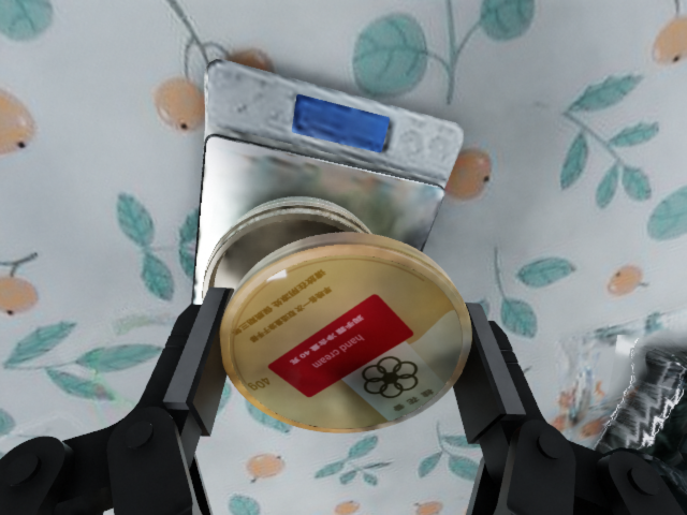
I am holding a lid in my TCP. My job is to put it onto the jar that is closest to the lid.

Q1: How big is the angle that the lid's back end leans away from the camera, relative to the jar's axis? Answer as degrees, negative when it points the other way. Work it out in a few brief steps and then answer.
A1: If it were straight, the lid would be seen about 40° from end-on
It's seen about 43° from end-on
Its back end leans 43 - 40 = 3° further from the camera, so its leading end points nearer to the camera
=> 3
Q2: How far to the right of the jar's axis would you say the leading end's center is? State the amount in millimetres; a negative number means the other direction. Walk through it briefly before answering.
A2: Leading end at [345, 339], jar at [300, 304]
Gap along the axis ≈ 23.4 mm
Pushed straight on, it lands at [339, 300]
Its miss has a component of 38.7 px to the right
Scale that way ≈ 2.63 px/mm
Offset = 38.7 / 2.63 = 14.7 mm
=> 14.7
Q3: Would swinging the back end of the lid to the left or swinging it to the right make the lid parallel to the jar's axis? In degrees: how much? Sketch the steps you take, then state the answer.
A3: Leading end at [345, 339]
10 mm back along its center line: [346, 363]
If it were straight, that would be at [349, 362]
The difference has a component of 2.7 px to the left
At about 3.45 px/mm, that's 2.7 / 3.45 = 0.8 mm
Its back end leans asin(0.8 / 10) = 5° that way, so its leading end points to the right
=> Right, 5 degrees
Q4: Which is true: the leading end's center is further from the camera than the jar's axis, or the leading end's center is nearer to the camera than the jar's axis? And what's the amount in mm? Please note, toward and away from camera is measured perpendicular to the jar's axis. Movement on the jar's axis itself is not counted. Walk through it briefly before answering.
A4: Leading end at [345, 339], jar at [300, 304]
Gap along the axis ≈ 23.4 mm
Pushed straight on, it lands at [339, 300]
Its miss has a component of 0.9 px nearer to the camera
Scale that way ≈ 2.23 px/mm
Offset = 0.9 / 2.23 = 0.4 mm
=> Nearer, 0.4 mm
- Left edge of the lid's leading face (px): [227, 343]
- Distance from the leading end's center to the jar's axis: 14.7 mm
